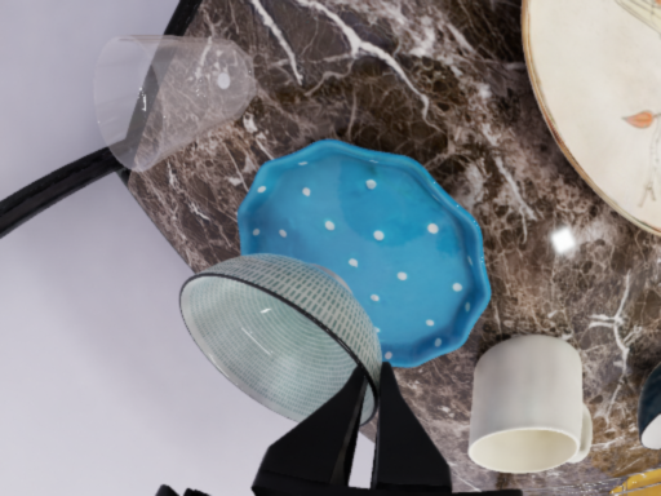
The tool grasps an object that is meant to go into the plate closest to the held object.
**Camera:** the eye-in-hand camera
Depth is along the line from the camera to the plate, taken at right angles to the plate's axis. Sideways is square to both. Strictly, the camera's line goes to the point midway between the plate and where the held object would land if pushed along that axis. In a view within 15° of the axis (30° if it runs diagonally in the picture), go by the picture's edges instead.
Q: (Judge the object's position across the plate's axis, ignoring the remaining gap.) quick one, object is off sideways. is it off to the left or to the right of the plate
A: to the left

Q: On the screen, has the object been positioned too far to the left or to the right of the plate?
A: It has been positioned too far to the left.

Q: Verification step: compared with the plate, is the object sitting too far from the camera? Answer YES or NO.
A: NO

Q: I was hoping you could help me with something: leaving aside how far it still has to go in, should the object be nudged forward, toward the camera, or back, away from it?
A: back
